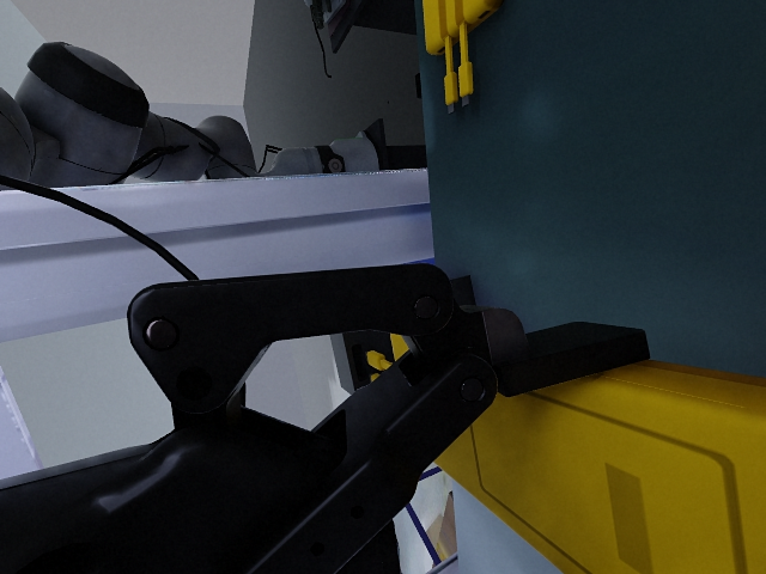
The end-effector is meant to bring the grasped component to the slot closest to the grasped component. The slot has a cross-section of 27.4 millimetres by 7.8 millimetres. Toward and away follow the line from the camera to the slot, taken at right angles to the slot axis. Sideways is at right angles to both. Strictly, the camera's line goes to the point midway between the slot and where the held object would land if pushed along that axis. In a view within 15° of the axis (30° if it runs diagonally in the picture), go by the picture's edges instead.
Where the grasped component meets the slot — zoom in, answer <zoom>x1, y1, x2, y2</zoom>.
<zoom>310, 300, 430, 420</zoom>
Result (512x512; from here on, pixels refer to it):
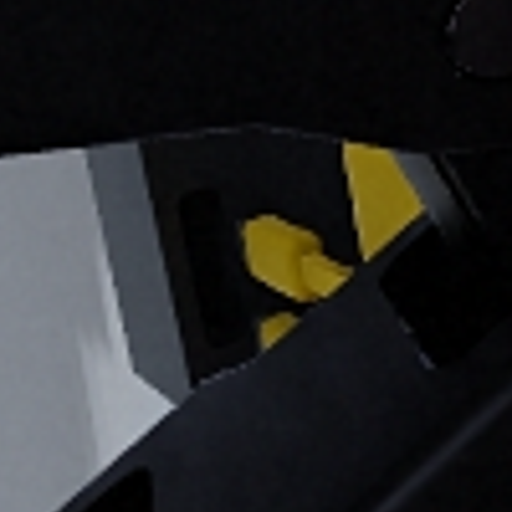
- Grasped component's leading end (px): [253, 286]
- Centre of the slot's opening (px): [212, 267]
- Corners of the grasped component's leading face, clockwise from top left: [234, 221], [248, 217], [272, 350], [259, 355]
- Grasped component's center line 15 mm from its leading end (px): [290, 306]
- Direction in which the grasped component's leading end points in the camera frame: [-0.42, 0.03, 0.91]
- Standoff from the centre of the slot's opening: 12.2 mm
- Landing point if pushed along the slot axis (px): [227, 273]
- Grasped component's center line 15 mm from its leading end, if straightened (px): [290, 303]
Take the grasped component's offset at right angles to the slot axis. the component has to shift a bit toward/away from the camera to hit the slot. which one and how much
toward, 3.0 mm
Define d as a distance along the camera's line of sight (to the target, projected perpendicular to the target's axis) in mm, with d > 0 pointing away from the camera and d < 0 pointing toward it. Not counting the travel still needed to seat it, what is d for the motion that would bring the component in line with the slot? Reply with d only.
-3.0
